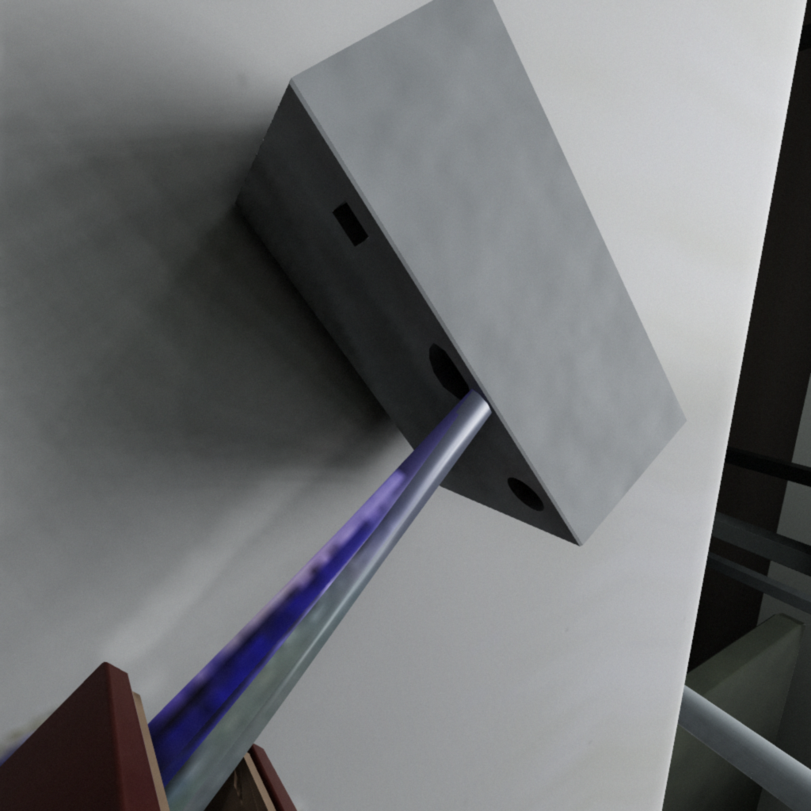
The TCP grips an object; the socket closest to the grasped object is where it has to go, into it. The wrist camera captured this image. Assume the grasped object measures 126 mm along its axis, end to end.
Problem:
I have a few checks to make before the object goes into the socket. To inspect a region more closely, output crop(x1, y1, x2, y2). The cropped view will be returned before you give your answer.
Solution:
crop(330, 340, 610, 620)
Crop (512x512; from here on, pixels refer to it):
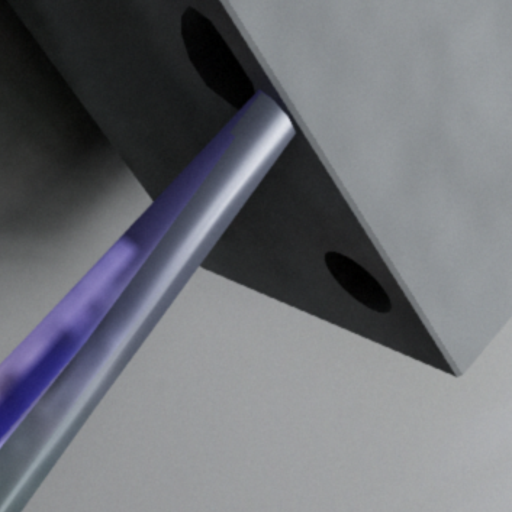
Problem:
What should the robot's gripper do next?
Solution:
Tilt the object's tail end 5 degrees toward the top of the picture, pivoting on its leading end. Shift the object 7.0 mm toward the top of the picture and 5.1 mm to the far side. Then guide it straight in.
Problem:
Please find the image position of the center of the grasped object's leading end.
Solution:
[276, 113]
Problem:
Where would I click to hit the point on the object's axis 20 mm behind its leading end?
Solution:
[128, 286]
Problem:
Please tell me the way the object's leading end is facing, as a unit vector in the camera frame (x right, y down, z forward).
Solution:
[0.64, -0.70, 0.31]
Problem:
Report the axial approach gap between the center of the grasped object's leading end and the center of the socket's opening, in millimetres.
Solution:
1.2
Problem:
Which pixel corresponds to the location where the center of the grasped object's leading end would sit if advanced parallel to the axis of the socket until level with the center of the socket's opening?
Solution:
[285, 104]
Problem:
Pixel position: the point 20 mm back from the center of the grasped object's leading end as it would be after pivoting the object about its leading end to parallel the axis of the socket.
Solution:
[111, 270]
